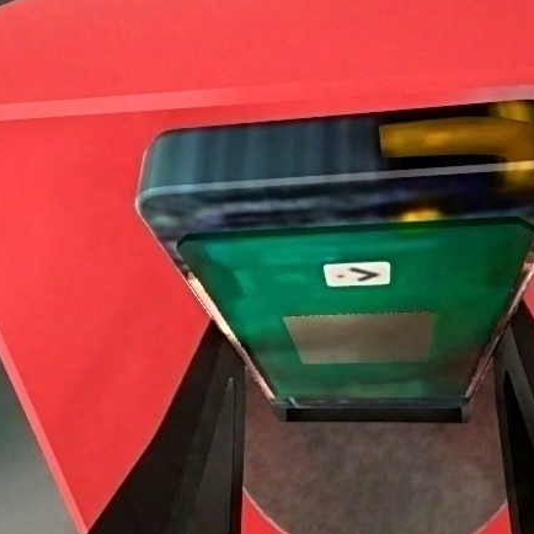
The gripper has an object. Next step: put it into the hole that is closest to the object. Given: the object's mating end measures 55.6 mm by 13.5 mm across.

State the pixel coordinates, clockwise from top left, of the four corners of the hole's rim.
[273, 365], [469, 363], [475, 423], [271, 421]
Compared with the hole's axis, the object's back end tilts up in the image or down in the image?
up
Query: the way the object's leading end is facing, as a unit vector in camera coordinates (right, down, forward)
[0.16, 0.43, 0.89]
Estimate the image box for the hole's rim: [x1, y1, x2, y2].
[271, 363, 475, 423]
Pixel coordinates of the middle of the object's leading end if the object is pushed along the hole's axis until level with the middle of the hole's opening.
[368, 394]
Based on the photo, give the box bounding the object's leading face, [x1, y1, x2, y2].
[280, 371, 460, 409]
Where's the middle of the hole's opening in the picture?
[369, 393]
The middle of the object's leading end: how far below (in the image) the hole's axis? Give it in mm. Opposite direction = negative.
+0.6
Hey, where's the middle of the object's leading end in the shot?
[368, 390]
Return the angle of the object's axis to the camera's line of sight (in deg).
16 degrees
